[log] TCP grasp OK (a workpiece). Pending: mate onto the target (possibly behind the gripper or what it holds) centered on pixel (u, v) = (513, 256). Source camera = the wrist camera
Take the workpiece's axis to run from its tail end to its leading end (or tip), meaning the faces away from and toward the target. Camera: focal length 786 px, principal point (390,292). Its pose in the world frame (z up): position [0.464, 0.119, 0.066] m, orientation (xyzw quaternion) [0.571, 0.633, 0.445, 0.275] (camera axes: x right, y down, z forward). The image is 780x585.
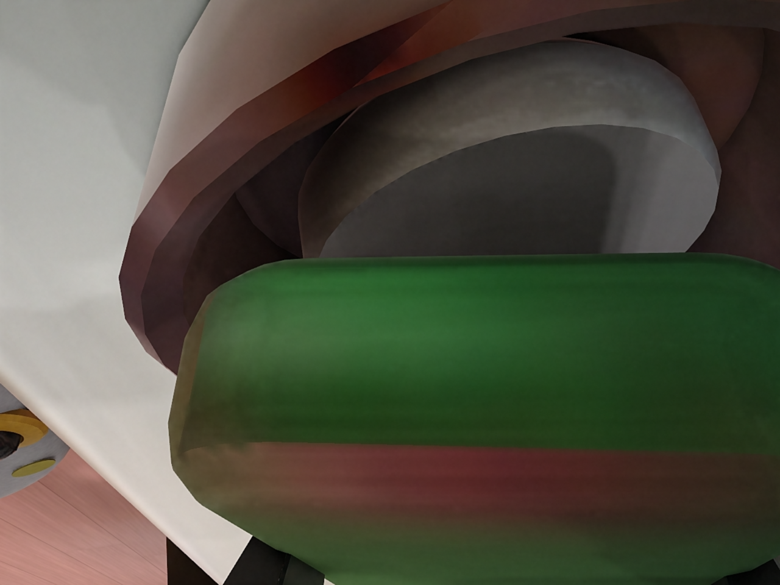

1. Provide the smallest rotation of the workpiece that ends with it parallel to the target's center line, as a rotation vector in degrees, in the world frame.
[-13, -3, 0]

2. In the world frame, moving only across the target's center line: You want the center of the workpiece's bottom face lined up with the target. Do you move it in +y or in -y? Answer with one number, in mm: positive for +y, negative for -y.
5.0

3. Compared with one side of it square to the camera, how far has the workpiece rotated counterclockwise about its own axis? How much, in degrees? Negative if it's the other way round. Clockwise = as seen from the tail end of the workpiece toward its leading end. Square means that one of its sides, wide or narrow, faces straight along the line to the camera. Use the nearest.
1.0

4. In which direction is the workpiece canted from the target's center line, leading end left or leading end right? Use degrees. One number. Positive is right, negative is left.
12.8
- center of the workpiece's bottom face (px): (504,424)
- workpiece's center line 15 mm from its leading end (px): (504,574)
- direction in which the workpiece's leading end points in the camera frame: [0.06, -0.89, 0.45]
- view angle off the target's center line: 62.5 degrees
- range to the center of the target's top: 9.2 cm
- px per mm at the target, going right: 8.8
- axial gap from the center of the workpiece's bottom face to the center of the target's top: 19.0 mm
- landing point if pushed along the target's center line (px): (466,268)
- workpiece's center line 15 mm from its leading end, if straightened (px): (539,572)
